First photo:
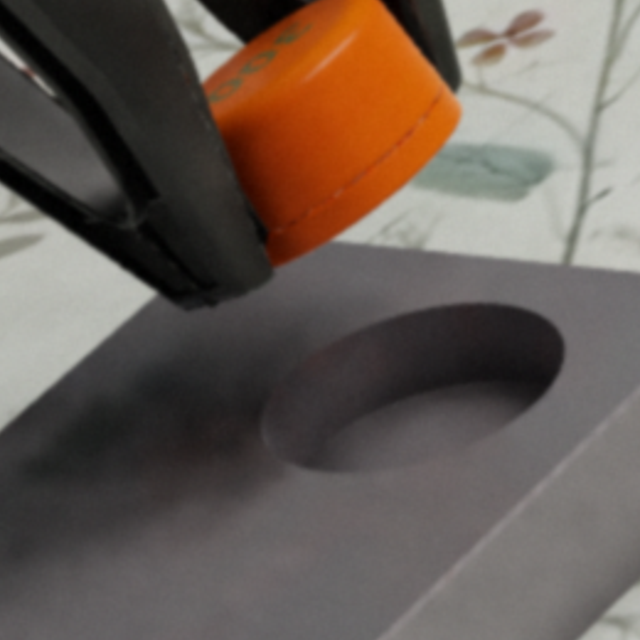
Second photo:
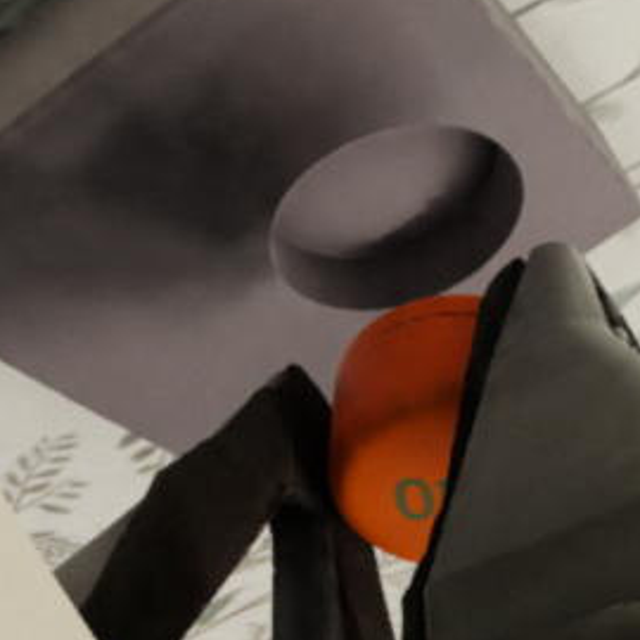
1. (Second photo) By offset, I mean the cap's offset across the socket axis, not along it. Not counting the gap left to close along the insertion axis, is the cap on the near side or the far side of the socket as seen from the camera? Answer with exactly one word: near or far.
far
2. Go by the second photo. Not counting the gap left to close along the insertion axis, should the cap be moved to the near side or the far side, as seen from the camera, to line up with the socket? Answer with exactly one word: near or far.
near
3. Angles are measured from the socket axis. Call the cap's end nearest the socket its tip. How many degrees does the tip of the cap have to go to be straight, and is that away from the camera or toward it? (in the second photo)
19°, toward the camera
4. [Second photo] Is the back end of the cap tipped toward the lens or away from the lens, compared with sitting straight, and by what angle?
Toward the lens, 19°
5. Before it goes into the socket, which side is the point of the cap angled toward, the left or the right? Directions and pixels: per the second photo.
It's angled toward the right.
